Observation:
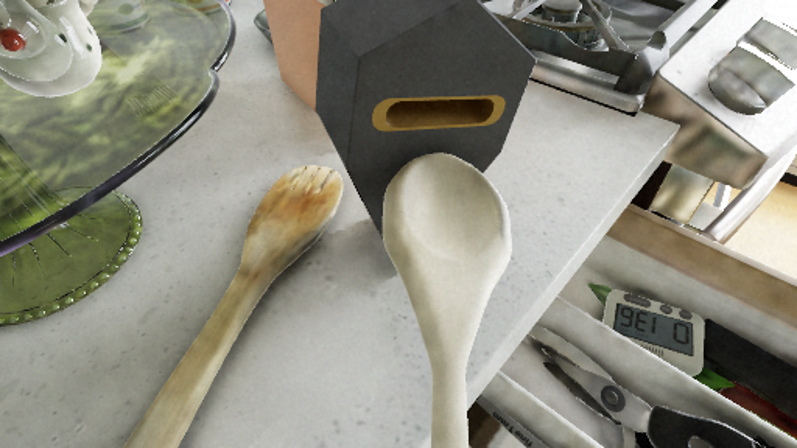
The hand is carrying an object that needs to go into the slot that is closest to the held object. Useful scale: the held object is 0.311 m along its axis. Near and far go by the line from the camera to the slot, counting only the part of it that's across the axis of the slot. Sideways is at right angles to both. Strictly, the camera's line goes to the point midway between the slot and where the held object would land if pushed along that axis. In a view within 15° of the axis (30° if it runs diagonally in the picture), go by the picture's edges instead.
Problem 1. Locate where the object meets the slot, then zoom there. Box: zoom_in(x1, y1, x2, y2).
zoom_in(330, 0, 770, 440)
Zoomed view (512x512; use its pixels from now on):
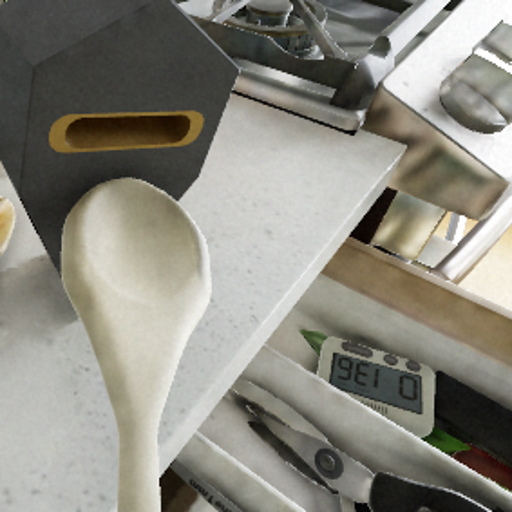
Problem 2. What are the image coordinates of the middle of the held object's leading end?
(133, 182)
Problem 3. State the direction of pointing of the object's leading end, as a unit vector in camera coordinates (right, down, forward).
[0.05, -0.74, 0.67]
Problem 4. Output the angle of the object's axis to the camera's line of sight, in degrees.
39
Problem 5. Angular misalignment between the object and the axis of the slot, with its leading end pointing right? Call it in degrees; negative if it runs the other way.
22
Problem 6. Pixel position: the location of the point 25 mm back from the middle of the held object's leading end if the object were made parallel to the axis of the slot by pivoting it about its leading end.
(163, 219)
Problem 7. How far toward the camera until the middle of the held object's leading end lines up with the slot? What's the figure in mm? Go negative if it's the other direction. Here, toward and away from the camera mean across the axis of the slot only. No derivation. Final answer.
19
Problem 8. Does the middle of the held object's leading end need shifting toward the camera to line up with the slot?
yes
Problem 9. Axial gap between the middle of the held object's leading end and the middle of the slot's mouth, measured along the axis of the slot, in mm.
3 mm
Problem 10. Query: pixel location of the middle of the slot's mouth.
(130, 131)
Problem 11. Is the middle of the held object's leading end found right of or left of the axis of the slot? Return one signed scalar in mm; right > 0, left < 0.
-12
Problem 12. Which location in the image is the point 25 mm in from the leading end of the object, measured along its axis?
(135, 224)
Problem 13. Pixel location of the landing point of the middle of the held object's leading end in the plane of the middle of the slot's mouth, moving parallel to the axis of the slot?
(130, 178)
